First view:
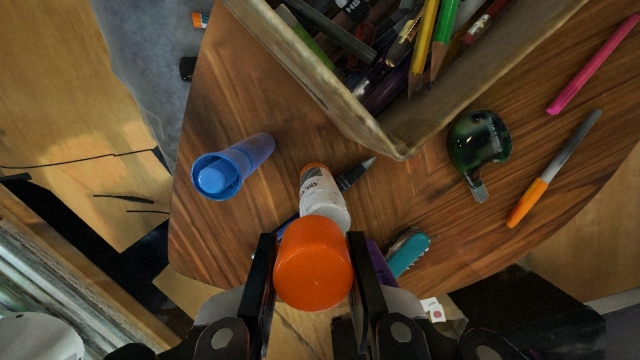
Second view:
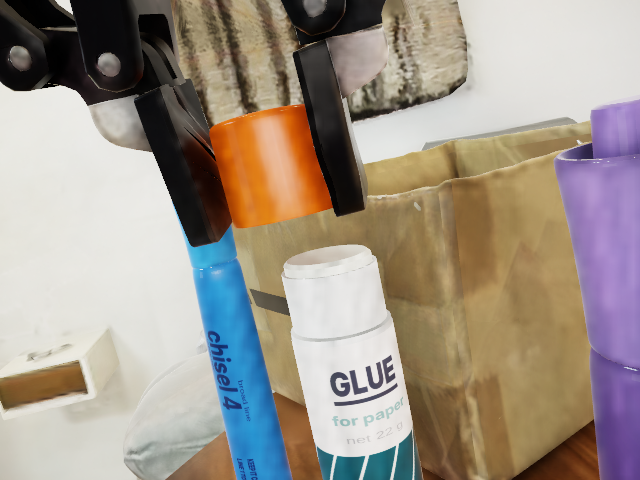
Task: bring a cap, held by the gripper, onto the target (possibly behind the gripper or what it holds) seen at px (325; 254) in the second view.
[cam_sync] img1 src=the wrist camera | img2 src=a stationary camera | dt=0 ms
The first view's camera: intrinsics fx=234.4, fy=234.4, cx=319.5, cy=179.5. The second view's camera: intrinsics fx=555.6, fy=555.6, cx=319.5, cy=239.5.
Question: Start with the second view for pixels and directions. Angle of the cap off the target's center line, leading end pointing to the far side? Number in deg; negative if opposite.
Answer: -2.0
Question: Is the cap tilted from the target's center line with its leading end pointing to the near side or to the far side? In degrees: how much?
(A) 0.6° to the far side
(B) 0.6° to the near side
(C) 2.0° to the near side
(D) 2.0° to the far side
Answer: C
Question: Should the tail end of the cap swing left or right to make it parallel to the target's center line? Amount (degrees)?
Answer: right, 1.5°
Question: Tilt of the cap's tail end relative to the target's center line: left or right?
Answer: left
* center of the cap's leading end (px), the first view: (313, 243)
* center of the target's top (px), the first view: (326, 226)
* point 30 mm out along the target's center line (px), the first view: (335, 263)
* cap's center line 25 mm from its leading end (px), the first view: (315, 280)
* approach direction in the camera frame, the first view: [-0.09, -0.26, 0.96]
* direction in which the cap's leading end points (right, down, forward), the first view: [-0.05, -0.23, 0.97]
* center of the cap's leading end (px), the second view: (287, 215)
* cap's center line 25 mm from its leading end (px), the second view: (264, 116)
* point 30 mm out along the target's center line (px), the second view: (302, 137)
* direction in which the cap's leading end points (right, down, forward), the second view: [0.22, 0.97, 0.13]
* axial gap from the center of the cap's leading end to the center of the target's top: 12 mm
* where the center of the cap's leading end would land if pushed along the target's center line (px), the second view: (297, 260)
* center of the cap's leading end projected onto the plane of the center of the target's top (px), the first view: (312, 231)
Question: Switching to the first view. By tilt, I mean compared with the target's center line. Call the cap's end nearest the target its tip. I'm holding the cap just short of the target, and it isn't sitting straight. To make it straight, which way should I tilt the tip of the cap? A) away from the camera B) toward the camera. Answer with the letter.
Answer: B
